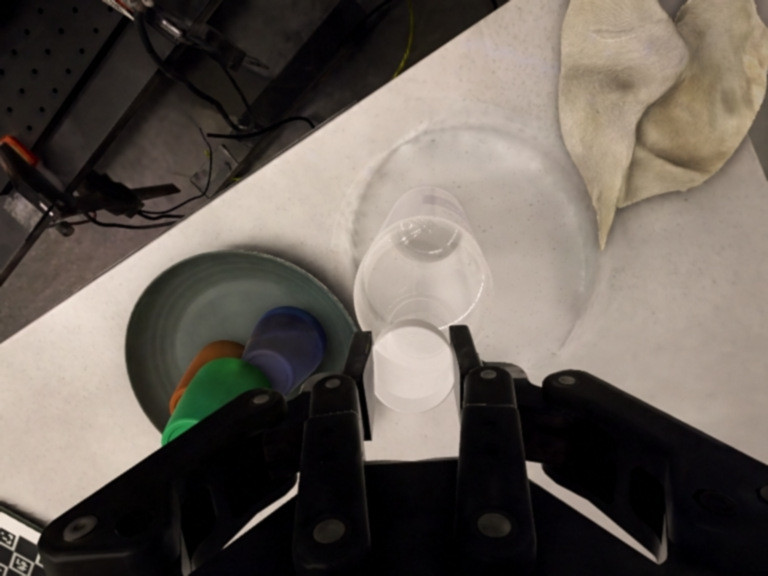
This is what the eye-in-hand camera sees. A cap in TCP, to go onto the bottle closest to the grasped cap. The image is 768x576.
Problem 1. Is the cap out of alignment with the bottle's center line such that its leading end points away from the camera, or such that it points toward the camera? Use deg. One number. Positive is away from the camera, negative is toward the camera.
13
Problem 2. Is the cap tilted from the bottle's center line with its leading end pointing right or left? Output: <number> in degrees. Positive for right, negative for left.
-1
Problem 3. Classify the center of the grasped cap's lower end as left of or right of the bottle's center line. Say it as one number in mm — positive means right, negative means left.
-2.6
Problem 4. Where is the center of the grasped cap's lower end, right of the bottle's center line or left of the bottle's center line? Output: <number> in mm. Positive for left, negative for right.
2.6
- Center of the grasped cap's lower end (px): (412, 358)
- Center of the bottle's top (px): (420, 331)
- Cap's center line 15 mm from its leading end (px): (411, 368)
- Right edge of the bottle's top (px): (460, 335)
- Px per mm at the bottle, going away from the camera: 2.2
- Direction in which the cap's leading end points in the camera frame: [0.06, -0.07, 1.00]
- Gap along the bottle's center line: 26.9 mm
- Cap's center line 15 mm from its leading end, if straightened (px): (410, 377)
